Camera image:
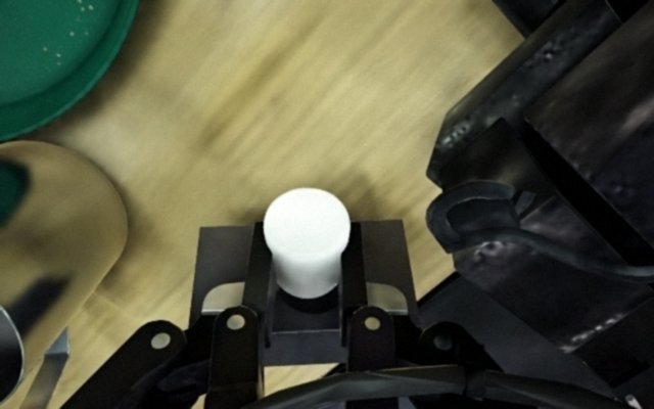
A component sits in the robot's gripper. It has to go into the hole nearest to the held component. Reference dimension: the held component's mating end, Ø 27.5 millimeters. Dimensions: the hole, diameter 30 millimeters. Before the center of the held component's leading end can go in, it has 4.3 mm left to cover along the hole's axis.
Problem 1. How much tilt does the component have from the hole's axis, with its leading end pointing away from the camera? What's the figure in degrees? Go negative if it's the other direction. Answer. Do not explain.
0.1
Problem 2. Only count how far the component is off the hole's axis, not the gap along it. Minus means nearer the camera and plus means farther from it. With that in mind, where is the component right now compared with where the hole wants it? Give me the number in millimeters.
+1.7 mm
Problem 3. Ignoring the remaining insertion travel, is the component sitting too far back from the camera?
Yes.
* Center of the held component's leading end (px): (307,266)
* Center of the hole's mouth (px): (313,276)
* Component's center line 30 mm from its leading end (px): (306,224)
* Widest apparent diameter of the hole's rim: 79 px
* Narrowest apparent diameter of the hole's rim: 72 px
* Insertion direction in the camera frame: [-0.02, 0.57, 0.82]
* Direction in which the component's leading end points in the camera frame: [-0.02, 0.57, 0.82]
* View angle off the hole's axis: 26.0°
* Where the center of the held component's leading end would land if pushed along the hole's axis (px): (308,272)
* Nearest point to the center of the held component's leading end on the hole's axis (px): (313,270)
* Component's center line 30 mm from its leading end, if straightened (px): (306,224)
